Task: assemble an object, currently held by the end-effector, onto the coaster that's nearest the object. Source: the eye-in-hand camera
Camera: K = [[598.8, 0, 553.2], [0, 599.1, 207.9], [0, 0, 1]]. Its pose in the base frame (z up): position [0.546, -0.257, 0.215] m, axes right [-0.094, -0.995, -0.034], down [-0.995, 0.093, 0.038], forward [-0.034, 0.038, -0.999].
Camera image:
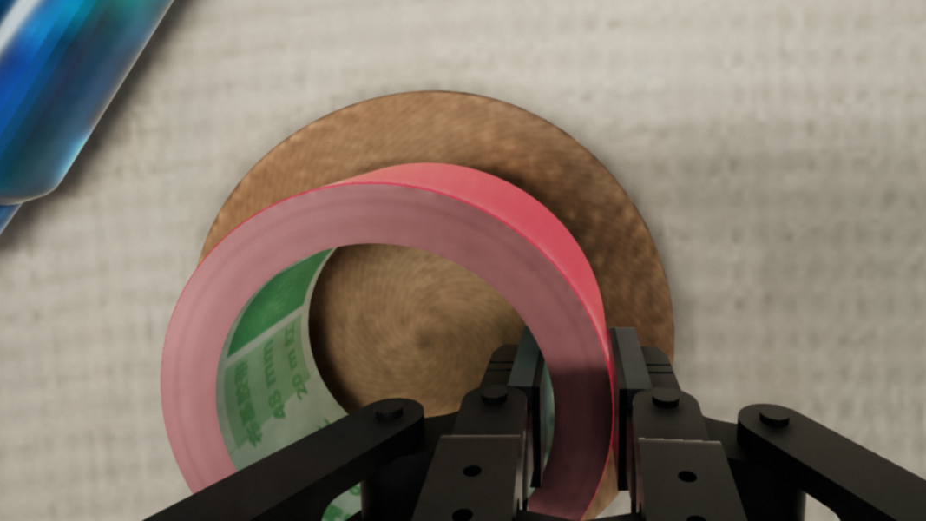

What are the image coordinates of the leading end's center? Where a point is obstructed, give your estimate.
x=433, y=333
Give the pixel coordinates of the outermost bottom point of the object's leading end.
x=440, y=489
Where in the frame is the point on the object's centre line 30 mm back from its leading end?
x=404, y=378
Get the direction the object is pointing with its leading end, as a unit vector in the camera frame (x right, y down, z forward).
[0.05, -0.16, 0.99]
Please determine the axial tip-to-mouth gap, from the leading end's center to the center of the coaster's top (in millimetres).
14 mm
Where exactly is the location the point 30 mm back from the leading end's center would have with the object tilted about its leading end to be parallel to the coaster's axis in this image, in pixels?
x=405, y=363
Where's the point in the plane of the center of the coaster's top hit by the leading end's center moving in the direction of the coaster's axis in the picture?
x=444, y=322
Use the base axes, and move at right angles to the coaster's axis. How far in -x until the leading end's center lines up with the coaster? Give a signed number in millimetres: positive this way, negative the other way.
5
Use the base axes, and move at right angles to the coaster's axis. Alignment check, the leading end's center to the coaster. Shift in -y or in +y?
+y
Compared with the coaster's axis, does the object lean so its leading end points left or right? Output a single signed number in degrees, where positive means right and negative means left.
1
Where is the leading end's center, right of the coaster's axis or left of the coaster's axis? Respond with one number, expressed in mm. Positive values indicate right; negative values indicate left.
5
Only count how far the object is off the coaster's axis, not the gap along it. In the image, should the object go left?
Yes
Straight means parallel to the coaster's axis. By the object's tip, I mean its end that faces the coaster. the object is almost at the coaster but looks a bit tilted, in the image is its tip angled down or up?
its tip is angled up.
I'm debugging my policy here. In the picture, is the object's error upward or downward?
Upward
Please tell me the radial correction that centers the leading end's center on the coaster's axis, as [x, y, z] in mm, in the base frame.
[-4.7, 5.8, 0.0]
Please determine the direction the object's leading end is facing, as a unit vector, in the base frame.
[0.12, -0.02, -0.99]
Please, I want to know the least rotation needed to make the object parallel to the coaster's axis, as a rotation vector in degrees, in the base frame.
[1, 7, 0]
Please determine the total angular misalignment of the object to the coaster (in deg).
7 degrees
